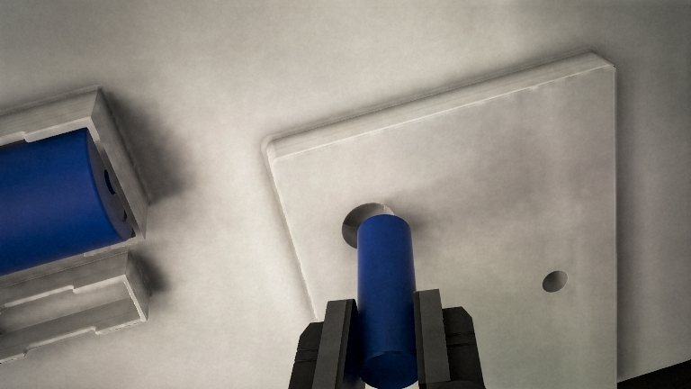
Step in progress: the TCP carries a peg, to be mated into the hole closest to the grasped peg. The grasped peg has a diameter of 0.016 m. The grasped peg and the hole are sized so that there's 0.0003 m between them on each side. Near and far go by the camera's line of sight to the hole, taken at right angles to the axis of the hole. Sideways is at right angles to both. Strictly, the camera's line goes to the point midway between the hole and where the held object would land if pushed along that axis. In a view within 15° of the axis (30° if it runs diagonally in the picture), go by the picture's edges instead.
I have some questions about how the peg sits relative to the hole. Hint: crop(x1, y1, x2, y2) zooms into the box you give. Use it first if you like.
crop(270, 139, 520, 389)
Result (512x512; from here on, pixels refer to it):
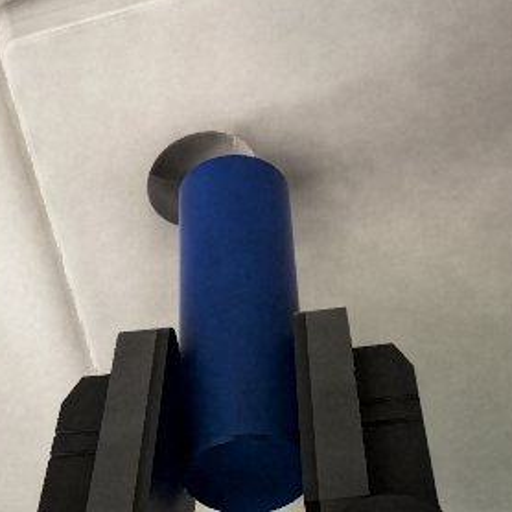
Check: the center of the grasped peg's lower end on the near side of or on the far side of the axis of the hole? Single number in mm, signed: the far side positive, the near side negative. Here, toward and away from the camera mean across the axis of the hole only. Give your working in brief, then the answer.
Leading end at (233, 193), hole at (203, 180)
Gap along the axis ≈ 7.3 mm
Pushed straight in, it lands at (221, 166)
Its miss has a component of 5.3 px to the near side
Scale that way ≈ 5.49 px/mm
Offset = 5.3 / 5.49 = 1.0 mm
So: -1.0
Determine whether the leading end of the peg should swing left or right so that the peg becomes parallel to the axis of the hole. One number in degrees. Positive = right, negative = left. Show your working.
Leading end at (233, 193)
30 mm back along its center line: (241, 354)
If it were straight, that would be at (291, 319)
The difference has a component of 60.4 px left
At about 7.79 px/mm, that's 60.4 / 7.79 = 7.8 mm
Its back end leans asin(7.8 / 30) = 15° that way, so its leading end points right
So: -15
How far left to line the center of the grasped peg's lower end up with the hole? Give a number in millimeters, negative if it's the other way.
3.4
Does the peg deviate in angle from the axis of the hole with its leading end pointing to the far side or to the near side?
near side
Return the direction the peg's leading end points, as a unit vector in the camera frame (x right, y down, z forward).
[0.01, -0.65, 0.76]
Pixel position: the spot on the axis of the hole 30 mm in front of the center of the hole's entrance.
(254, 300)
